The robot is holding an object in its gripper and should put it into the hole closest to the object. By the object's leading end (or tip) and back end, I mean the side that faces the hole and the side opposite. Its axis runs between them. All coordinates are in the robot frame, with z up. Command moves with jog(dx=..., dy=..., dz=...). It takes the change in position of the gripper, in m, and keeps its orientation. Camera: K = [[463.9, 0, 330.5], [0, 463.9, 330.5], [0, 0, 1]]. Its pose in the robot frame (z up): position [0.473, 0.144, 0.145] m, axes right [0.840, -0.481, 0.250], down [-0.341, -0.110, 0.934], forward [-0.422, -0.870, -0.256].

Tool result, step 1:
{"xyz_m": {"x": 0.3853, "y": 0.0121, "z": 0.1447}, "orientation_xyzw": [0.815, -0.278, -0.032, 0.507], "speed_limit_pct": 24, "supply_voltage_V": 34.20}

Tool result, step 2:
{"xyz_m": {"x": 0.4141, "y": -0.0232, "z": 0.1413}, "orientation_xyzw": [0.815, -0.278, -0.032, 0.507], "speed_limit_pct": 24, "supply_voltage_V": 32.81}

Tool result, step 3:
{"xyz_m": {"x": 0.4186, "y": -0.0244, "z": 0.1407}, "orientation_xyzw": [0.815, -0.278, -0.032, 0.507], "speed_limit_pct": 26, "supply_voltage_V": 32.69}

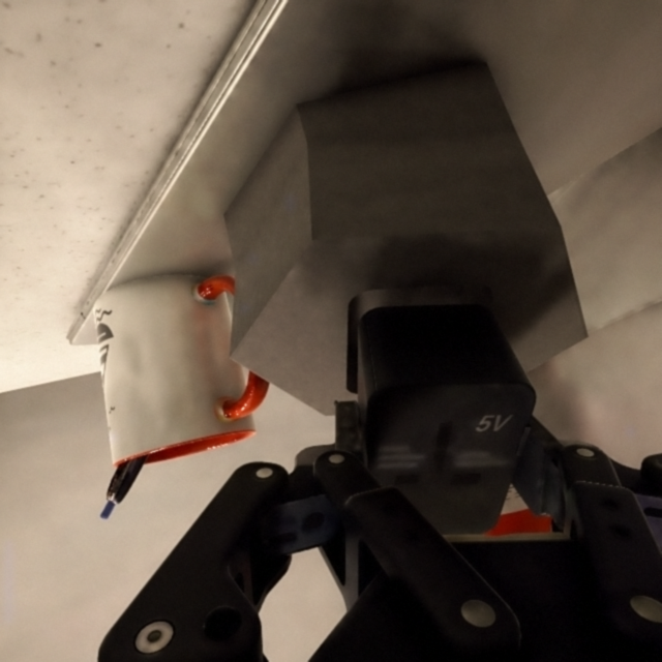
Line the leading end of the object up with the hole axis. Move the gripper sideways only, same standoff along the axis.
jog(dx=-0.0007, dy=-0.0001, dz=0.0000)
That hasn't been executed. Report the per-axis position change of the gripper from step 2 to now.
{"x": 0.0045, "y": -0.0012, "z": -0.0006}
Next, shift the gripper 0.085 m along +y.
jog(dx=0.0000, dy=0.0850, dz=0.0000)
